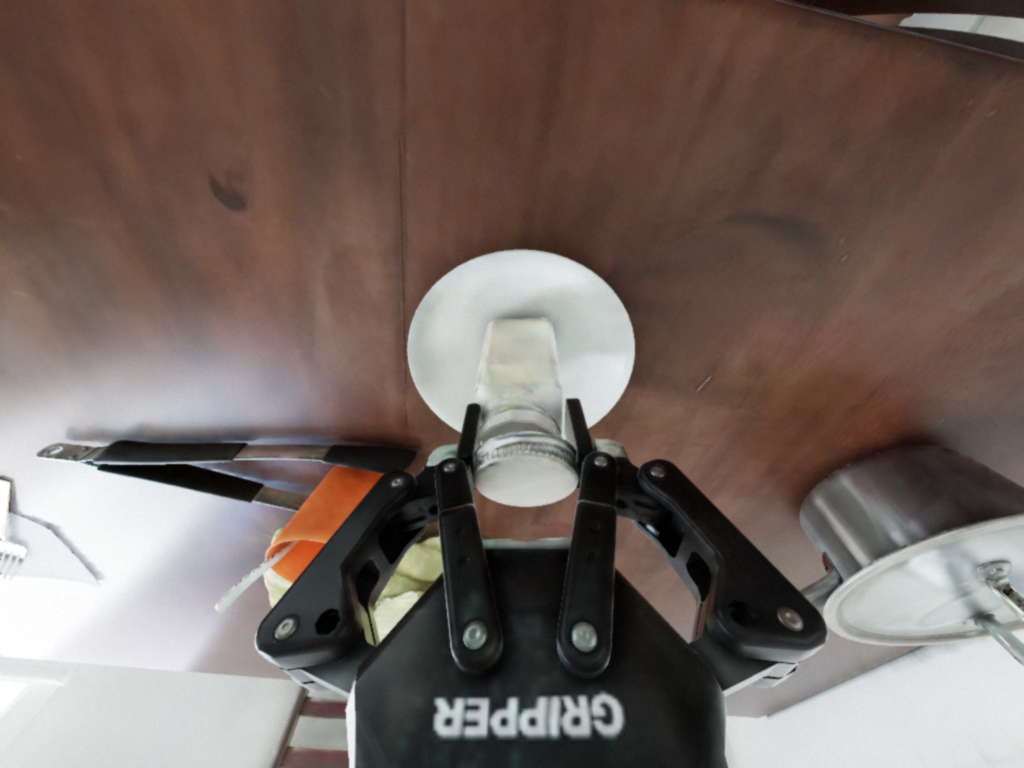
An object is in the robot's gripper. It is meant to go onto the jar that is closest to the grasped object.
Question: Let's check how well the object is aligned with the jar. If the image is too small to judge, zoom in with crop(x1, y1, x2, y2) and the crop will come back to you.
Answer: crop(440, 380, 620, 560)
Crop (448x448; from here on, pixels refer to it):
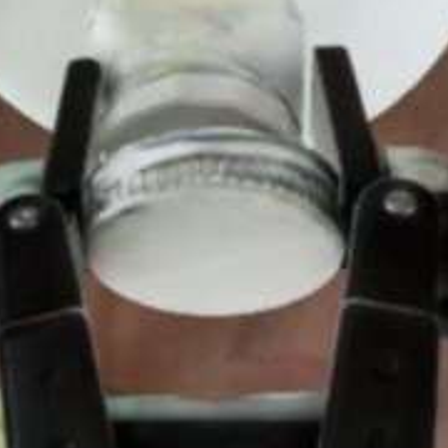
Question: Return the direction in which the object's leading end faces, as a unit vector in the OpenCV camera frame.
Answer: [0.02, -0.71, 0.71]
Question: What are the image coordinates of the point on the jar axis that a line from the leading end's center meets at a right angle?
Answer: x=197, y=210
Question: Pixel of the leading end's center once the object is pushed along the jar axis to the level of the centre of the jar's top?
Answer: x=212, y=173
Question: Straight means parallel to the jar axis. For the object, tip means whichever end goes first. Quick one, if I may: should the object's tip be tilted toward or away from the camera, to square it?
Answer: Away
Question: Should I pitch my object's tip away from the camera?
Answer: Yes.
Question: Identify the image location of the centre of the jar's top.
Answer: x=197, y=179
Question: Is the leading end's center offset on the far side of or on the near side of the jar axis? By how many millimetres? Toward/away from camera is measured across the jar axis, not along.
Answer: near side, 1.6 mm
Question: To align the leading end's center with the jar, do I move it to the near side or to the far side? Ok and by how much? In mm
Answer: far side, 1.6 mm
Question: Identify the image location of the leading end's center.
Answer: x=213, y=204
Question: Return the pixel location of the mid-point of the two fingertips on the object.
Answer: x=208, y=80
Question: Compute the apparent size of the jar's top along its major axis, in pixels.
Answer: 214 px
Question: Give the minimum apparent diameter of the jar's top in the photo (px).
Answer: 152 px
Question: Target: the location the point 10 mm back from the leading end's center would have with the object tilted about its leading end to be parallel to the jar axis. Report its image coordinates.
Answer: x=213, y=251
